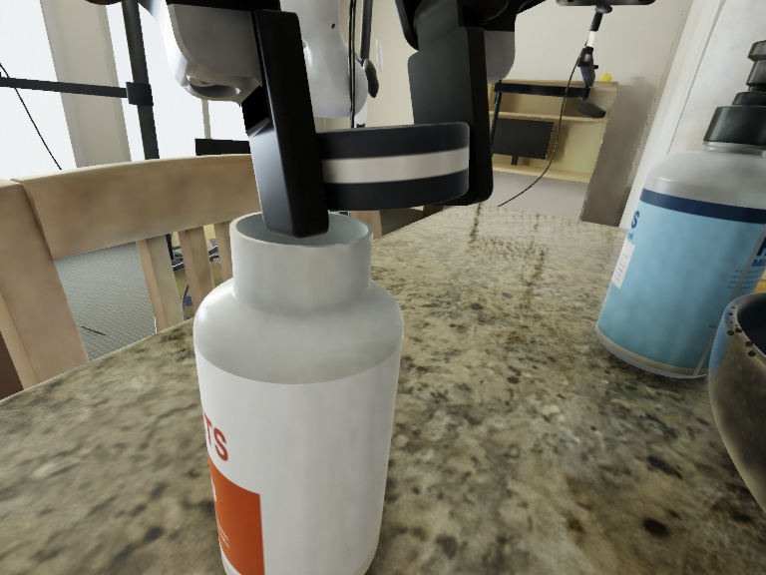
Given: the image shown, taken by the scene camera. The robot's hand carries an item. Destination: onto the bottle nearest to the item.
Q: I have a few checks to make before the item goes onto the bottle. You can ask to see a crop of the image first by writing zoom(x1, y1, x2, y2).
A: zoom(100, 0, 560, 460)
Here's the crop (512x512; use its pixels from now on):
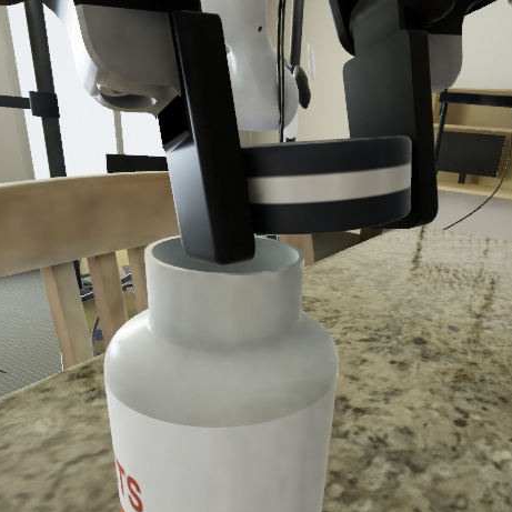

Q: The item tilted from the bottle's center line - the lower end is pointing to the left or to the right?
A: right

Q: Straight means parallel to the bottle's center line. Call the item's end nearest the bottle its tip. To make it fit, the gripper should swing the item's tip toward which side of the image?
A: Left

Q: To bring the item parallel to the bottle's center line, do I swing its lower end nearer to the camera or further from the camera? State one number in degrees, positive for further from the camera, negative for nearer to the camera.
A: 1

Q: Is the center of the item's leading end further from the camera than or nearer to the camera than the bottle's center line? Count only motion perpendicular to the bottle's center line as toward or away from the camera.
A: further

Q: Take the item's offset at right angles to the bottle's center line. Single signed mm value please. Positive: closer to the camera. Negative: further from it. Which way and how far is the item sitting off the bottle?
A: -5.4

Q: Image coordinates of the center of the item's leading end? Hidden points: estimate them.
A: (314, 214)

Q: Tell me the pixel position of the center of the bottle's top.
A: (227, 251)

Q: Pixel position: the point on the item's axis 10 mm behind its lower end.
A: (311, 165)

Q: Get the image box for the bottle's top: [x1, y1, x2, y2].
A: [144, 233, 304, 275]

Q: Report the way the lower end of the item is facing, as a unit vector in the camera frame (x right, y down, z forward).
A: [0.06, 0.92, 0.39]

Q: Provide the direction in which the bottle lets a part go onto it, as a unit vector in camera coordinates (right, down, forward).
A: [-0.08, 0.91, 0.40]

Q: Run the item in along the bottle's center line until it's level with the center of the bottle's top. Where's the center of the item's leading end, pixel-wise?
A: (311, 249)

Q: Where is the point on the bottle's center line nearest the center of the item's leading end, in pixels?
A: (227, 213)
